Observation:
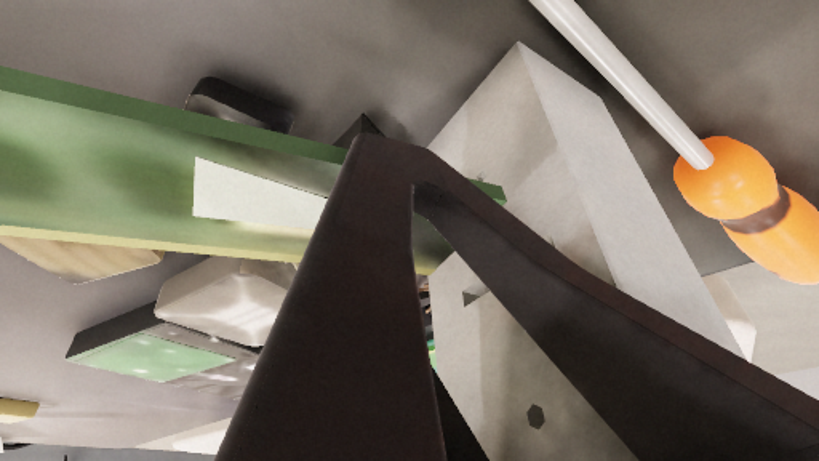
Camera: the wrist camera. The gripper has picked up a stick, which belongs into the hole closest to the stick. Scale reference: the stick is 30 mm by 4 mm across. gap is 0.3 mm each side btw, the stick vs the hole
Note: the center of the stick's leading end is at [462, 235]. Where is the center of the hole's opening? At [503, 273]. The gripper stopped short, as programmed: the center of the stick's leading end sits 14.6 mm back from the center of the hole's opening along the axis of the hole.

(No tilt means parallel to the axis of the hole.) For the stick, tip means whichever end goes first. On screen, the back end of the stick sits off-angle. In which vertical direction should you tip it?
Up
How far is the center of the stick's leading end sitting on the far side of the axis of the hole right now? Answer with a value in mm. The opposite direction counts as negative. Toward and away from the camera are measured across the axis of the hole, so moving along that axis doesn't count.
0.0
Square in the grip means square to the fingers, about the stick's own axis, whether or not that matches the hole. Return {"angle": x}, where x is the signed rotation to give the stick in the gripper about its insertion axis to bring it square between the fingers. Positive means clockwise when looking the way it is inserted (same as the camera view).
{"angle": -10}
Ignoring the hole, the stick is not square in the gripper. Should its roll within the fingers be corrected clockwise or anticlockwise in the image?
Anticlockwise
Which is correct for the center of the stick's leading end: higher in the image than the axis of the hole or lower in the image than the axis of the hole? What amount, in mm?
Higher, 5.3 mm
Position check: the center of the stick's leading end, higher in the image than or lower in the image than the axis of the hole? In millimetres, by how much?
Higher, 5.3 mm
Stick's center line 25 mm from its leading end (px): [356, 219]
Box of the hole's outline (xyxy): [461, 231, 555, 307]
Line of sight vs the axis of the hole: 48°
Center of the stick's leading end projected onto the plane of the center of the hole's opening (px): [510, 252]
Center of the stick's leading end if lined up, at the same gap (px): [454, 258]
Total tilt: 8°
